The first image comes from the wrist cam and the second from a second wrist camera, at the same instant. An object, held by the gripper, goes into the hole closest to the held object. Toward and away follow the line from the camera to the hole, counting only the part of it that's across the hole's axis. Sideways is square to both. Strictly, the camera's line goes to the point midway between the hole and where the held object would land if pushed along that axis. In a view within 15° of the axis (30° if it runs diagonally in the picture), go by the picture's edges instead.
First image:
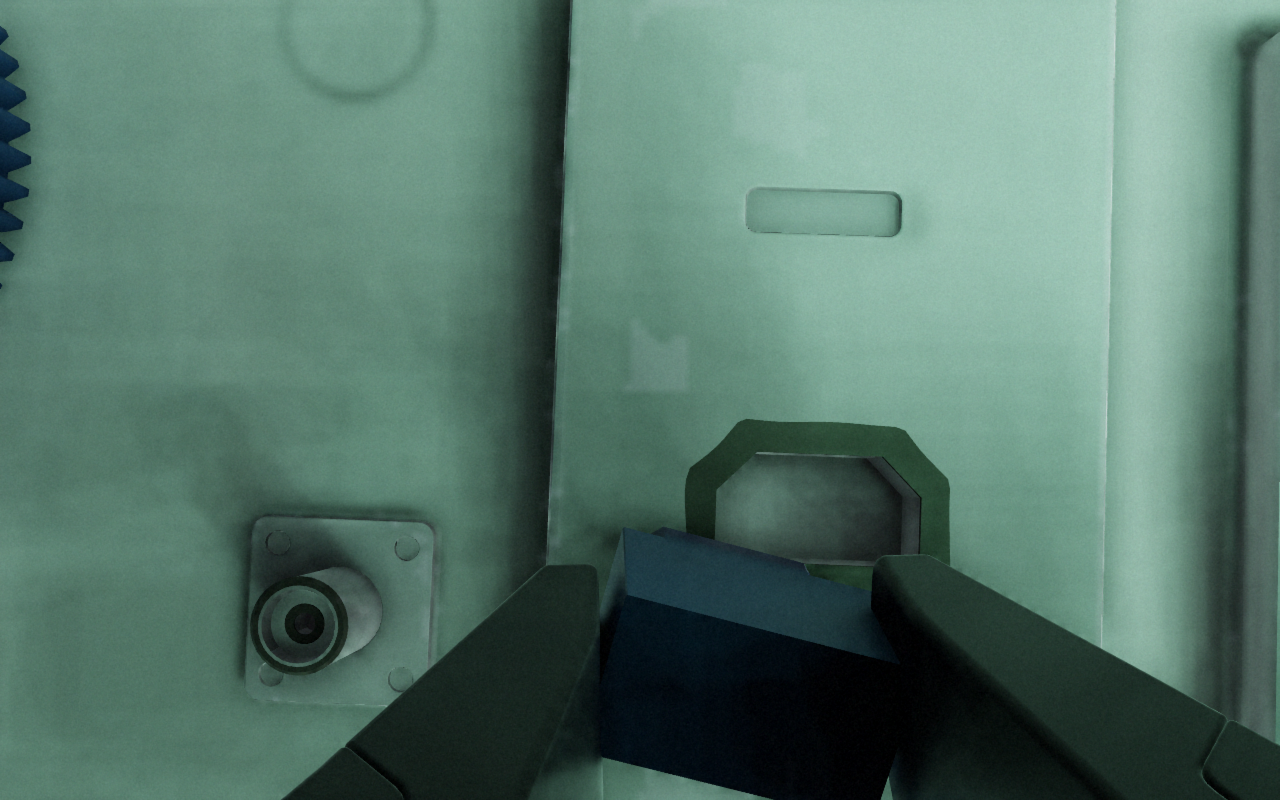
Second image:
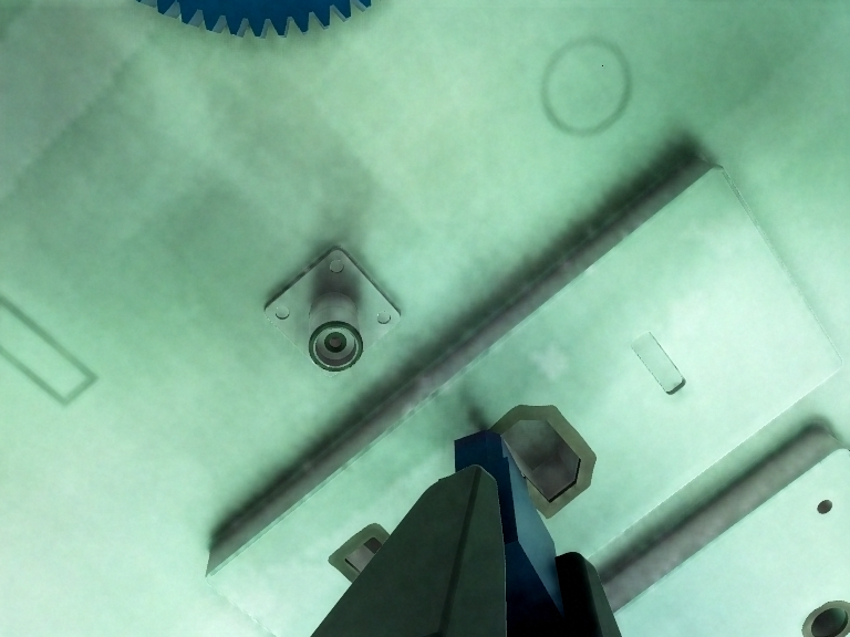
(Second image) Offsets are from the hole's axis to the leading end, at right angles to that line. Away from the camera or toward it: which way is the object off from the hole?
toward

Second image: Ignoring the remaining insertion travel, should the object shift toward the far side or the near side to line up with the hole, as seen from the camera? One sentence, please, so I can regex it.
It should shift toward the far side.

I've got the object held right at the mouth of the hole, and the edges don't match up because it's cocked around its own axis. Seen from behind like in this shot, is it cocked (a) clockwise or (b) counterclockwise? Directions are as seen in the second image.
a

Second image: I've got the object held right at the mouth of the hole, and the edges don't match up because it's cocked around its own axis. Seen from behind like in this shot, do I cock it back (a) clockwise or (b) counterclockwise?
b

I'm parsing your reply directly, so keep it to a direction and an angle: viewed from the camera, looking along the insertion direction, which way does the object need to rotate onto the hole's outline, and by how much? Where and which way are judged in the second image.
counterclockwise 11°

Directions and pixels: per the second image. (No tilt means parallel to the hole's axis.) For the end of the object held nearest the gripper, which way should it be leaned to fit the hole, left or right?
right

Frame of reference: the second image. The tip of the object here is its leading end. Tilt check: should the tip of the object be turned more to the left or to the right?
left

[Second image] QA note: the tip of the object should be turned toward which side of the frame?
Left

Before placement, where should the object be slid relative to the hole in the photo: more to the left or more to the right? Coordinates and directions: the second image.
It should be slid more to the right.

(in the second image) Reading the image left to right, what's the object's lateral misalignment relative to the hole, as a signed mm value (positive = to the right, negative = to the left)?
-8.8 mm

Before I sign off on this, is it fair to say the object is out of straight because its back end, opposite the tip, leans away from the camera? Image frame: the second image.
Yes

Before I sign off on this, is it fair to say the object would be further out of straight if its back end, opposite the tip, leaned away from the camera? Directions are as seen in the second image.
Yes
